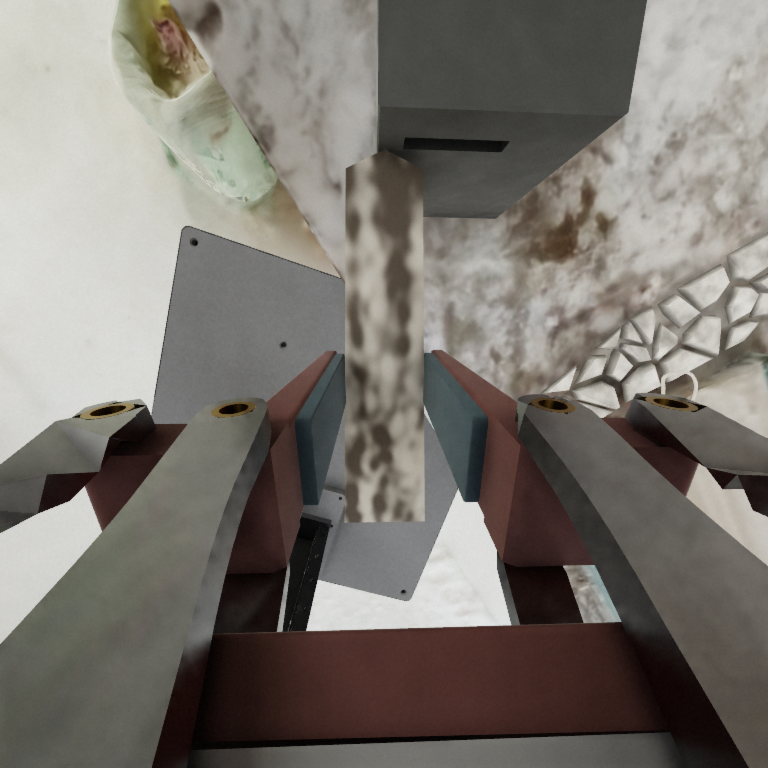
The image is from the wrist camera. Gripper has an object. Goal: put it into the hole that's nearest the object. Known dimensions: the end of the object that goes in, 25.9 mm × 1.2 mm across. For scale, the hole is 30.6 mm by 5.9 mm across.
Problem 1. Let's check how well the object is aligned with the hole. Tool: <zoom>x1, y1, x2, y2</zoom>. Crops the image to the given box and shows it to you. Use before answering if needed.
<zoom>130, 60, 560, 490</zoom>
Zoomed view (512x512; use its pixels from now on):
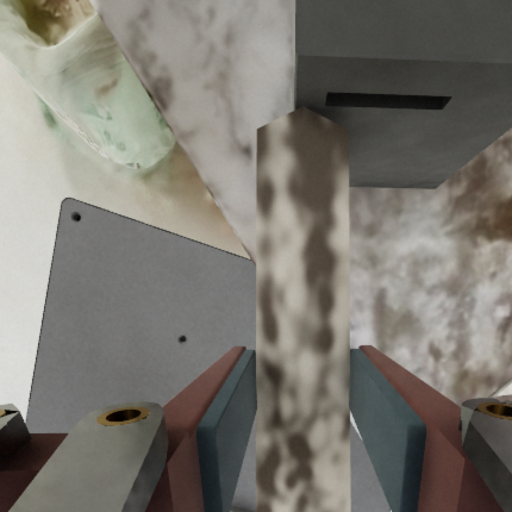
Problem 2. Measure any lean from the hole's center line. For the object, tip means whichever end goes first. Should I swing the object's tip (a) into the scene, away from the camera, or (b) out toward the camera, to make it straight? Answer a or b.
a
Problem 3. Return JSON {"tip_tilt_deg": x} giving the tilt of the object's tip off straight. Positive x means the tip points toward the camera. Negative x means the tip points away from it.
{"tip_tilt_deg": 5}
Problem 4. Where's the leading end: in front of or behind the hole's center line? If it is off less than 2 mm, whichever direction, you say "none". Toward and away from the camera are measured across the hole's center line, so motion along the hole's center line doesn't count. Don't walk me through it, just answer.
none
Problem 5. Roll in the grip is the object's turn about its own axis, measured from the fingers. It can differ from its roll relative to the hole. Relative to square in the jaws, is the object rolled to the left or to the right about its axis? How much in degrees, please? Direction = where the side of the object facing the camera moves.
0°
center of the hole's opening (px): (387, 101)
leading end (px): (302, 107)
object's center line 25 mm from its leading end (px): (302, 214)
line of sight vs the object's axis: 69°
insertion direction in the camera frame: [0.01, -0.97, -0.22]
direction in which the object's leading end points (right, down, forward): [0.00, -0.95, -0.30]
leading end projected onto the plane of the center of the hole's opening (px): (302, 106)
